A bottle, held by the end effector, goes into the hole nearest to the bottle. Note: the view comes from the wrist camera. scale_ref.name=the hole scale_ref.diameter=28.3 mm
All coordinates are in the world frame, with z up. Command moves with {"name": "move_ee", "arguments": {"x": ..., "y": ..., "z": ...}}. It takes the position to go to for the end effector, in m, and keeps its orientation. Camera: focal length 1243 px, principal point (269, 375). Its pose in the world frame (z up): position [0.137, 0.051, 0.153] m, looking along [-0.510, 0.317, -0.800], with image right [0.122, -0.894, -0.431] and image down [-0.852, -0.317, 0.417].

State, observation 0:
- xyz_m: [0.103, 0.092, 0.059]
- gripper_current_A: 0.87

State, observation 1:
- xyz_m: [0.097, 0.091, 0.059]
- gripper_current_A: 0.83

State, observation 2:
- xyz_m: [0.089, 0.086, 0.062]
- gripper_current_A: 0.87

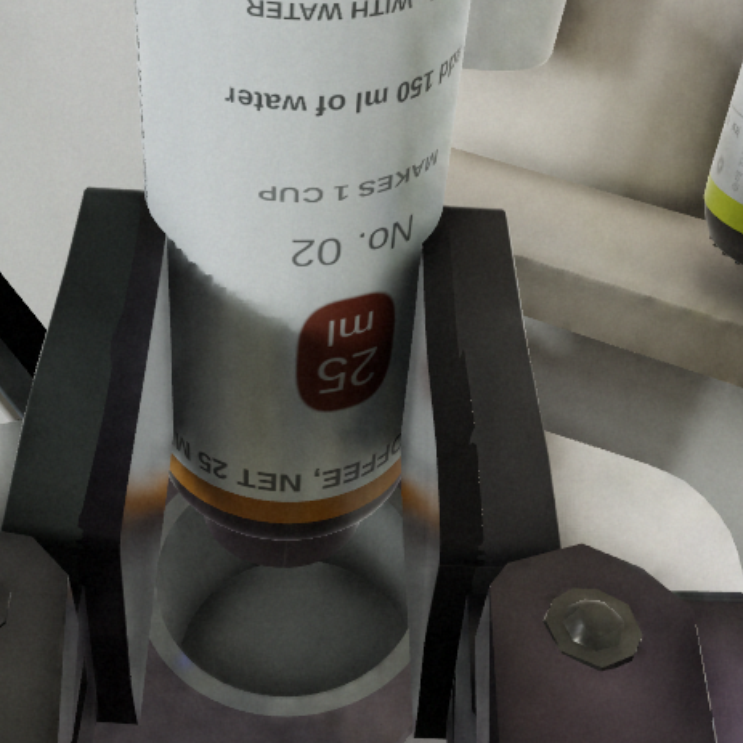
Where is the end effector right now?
[0.089, 0.086, 0.062]
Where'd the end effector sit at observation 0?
[0.103, 0.092, 0.059]
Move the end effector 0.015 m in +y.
{"name": "move_ee", "arguments": {"x": 0.089, "y": 0.101, "z": 0.062}}
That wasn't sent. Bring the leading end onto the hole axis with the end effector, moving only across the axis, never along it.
{"name": "move_ee", "arguments": {"x": 0.088, "y": 0.085, "z": 0.063}}
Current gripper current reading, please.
0.87 A
